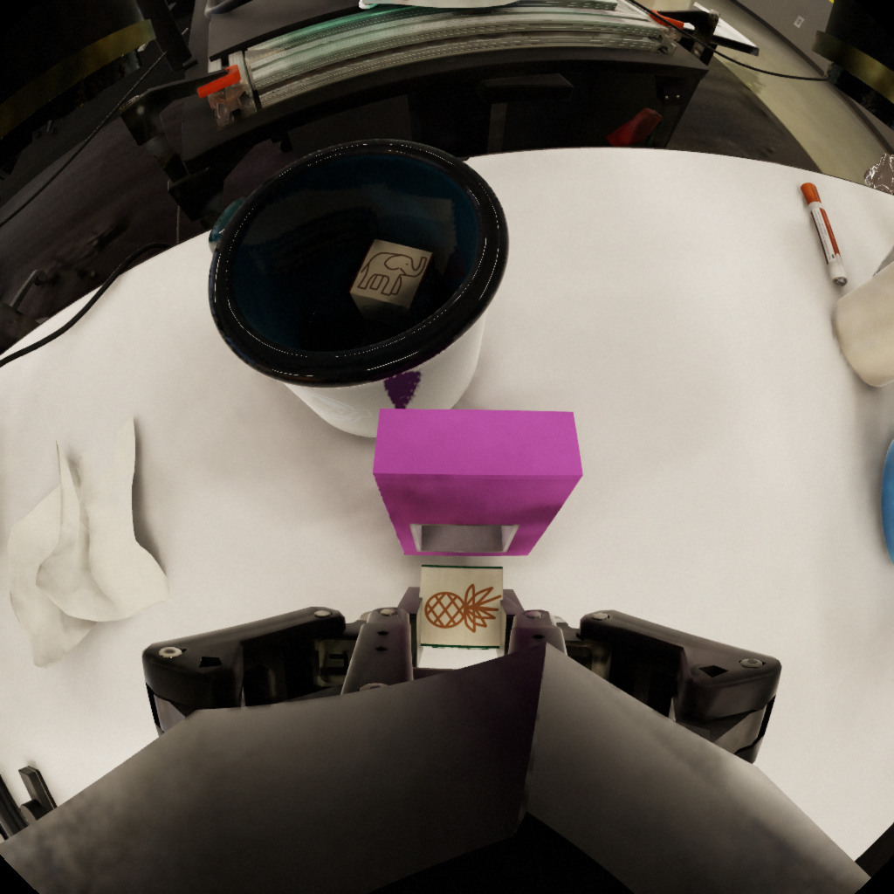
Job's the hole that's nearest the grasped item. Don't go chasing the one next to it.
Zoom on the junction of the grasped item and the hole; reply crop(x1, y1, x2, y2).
crop(370, 500, 570, 700)
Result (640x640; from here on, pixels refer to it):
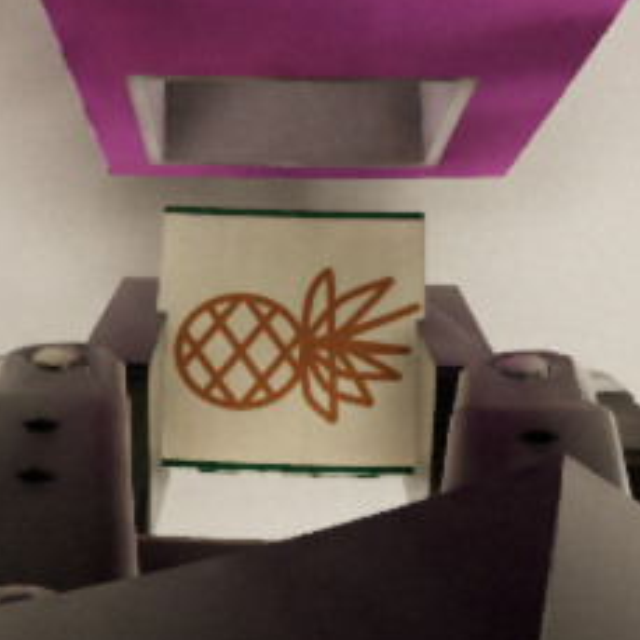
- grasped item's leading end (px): (295, 235)
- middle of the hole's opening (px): (297, 126)
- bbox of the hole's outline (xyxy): [141, 79, 462, 163]
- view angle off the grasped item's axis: 79 degrees
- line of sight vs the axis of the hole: 74 degrees
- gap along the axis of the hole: 10.4 mm
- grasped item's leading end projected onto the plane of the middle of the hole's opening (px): (295, 154)

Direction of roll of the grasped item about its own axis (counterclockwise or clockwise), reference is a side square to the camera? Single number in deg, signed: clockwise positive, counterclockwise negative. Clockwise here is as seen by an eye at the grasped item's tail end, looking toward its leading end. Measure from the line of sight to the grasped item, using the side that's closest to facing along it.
-1

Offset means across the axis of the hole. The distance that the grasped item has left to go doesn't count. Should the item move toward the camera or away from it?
toward

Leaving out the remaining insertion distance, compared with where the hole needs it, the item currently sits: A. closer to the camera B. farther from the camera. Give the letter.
B

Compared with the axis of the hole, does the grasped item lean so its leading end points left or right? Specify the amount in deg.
2 degrees right

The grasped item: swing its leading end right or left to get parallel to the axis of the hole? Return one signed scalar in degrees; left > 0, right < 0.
2
